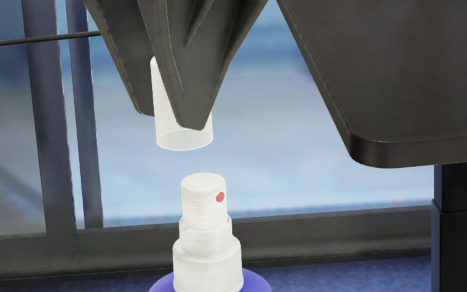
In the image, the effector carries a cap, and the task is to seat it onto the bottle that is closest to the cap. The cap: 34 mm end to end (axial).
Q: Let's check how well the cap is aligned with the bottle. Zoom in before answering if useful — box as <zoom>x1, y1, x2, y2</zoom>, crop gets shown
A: <zoom>120, 70, 250, 200</zoom>
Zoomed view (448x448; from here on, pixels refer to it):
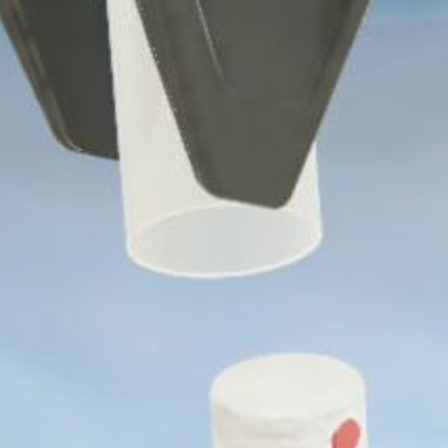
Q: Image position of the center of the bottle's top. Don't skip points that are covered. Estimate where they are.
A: (286, 381)
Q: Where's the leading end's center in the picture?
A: (224, 240)
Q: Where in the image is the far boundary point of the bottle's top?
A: (284, 350)
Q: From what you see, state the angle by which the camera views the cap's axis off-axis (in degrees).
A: 68°
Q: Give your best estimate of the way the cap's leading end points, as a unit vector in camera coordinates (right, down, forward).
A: [0.06, 0.92, 0.38]
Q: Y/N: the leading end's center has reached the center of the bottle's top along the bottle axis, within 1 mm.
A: No
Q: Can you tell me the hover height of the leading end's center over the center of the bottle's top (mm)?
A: 14 mm
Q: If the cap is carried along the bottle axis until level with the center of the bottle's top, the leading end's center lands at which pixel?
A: (231, 350)
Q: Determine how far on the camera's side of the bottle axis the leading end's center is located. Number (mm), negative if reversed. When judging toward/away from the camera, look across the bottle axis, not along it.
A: -10
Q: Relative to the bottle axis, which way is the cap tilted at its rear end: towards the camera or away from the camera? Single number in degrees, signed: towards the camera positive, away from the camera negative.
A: 0
